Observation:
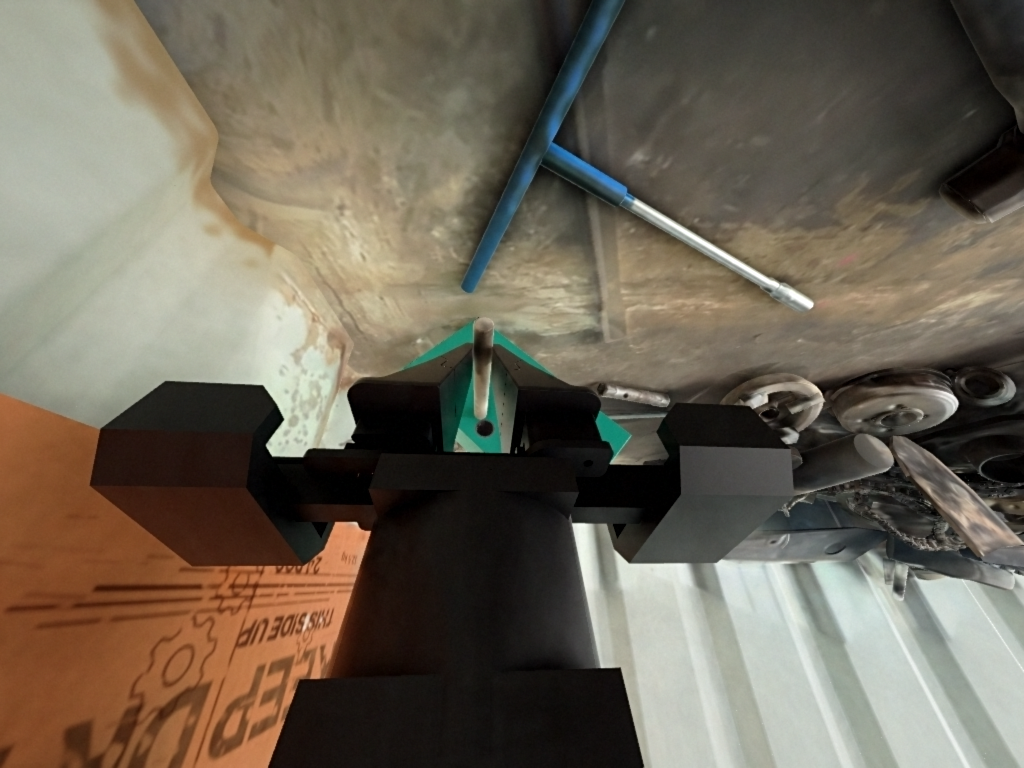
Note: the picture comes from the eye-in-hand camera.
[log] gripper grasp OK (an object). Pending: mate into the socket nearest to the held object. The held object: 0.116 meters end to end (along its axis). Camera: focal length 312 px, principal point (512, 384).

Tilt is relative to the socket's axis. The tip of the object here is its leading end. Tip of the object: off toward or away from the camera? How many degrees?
Away, 5.2°

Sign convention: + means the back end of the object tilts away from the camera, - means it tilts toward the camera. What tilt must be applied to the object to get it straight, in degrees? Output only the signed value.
+5.2

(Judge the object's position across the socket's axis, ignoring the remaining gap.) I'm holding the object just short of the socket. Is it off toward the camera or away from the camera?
It's off away from the camera.

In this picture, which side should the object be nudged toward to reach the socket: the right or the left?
It should be nudged toward the right.
